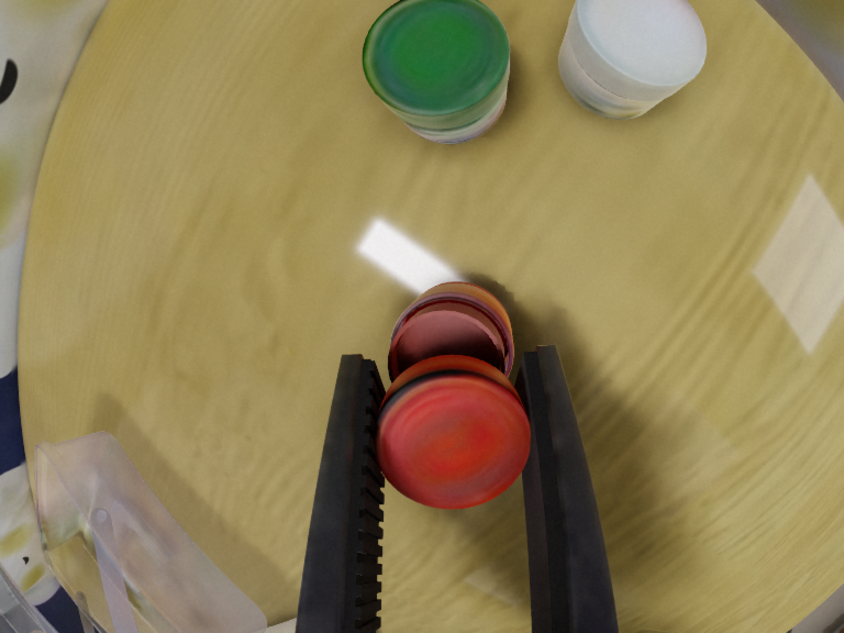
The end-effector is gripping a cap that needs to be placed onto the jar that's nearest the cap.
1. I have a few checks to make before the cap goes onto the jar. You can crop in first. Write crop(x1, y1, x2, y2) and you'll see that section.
crop(370, 280, 700, 610)
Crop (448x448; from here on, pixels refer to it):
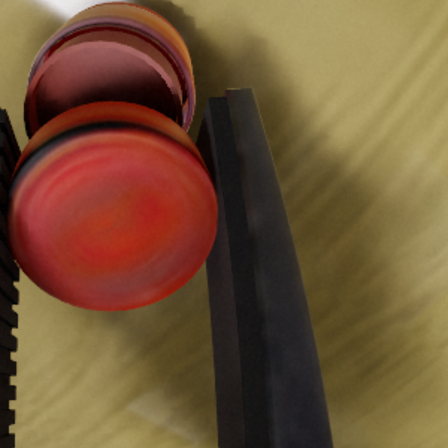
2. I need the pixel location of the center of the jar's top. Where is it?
(101, 120)
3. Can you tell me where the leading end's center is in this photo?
(110, 195)
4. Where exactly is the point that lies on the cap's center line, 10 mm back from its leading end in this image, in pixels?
(111, 221)
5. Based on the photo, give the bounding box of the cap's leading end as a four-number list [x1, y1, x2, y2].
[13, 100, 207, 276]
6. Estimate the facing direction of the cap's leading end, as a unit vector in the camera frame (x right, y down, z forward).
[0.06, -0.16, 0.99]
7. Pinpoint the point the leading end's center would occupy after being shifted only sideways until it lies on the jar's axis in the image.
(98, 131)
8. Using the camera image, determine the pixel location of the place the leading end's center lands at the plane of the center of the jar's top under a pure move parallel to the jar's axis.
(113, 181)
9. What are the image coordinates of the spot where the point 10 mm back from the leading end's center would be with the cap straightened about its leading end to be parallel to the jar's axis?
(102, 225)
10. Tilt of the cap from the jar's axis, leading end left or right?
Left
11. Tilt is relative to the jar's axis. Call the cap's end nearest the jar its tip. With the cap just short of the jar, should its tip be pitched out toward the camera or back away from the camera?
Out toward the camera
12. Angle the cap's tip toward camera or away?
toward
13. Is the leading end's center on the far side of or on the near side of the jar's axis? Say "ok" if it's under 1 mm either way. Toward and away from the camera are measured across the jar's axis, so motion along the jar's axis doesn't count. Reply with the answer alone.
Far side
